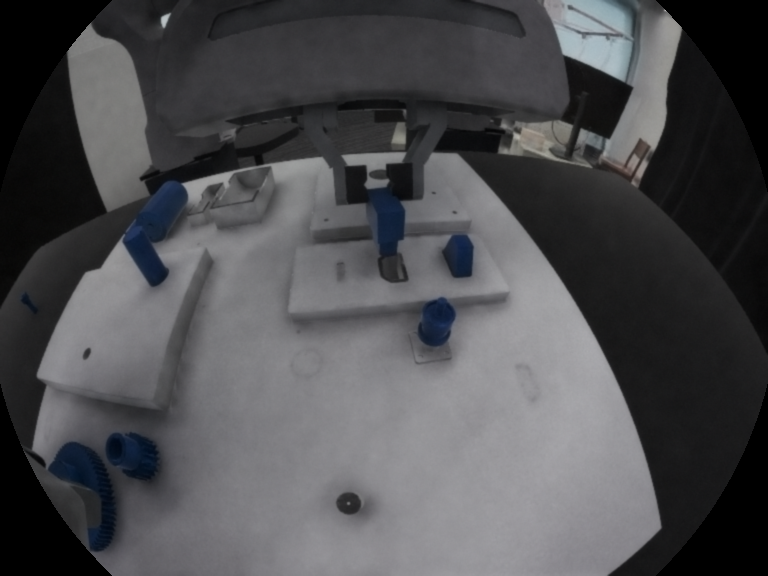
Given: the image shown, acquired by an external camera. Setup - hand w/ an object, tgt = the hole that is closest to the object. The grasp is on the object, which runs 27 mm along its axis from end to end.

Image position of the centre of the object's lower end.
[383, 245]
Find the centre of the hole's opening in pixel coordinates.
[392, 266]
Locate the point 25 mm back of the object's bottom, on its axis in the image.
[385, 203]
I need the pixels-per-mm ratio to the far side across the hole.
1.3
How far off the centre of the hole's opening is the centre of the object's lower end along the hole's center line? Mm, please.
15.0 mm
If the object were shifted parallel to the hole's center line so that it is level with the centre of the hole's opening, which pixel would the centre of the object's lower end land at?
[383, 266]
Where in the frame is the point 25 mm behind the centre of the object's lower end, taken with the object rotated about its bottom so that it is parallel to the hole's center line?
[384, 202]
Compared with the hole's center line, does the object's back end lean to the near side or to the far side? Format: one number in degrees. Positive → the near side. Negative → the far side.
2
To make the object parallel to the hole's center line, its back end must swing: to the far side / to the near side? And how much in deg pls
far side, 2°
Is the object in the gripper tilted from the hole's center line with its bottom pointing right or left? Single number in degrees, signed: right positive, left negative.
-1
